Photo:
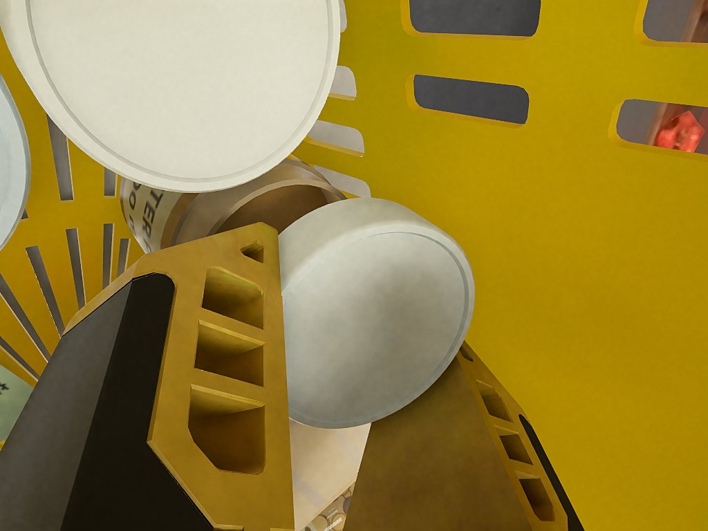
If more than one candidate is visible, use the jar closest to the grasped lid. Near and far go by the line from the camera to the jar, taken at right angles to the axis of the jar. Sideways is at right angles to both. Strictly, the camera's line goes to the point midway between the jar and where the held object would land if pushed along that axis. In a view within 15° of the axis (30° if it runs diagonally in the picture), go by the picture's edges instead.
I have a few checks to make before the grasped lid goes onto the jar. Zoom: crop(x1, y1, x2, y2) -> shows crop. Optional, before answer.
crop(70, 110, 470, 510)
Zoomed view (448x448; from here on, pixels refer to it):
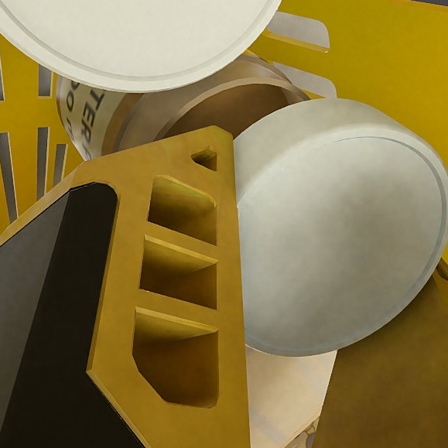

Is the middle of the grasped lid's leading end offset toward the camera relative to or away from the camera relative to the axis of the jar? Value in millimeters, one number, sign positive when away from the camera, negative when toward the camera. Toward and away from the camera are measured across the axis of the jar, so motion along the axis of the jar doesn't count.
9

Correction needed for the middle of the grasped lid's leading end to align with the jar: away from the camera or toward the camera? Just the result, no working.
Toward

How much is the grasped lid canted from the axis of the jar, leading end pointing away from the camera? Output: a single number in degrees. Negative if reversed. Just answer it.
12

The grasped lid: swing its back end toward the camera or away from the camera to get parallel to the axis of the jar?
Away
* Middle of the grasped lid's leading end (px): (312, 215)
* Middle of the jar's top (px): (240, 179)
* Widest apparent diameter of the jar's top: 218 px
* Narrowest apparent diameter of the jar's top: 159 px
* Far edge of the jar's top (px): (291, 224)
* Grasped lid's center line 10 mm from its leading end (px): (332, 239)
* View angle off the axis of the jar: 43°
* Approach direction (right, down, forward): [-0.60, -0.47, 0.65]
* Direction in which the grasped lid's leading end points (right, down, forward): [-0.42, -0.43, 0.80]
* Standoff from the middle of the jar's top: 15 mm
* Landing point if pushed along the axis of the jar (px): (276, 183)
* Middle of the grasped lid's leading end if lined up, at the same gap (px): (276, 213)
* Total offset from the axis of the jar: 11 mm
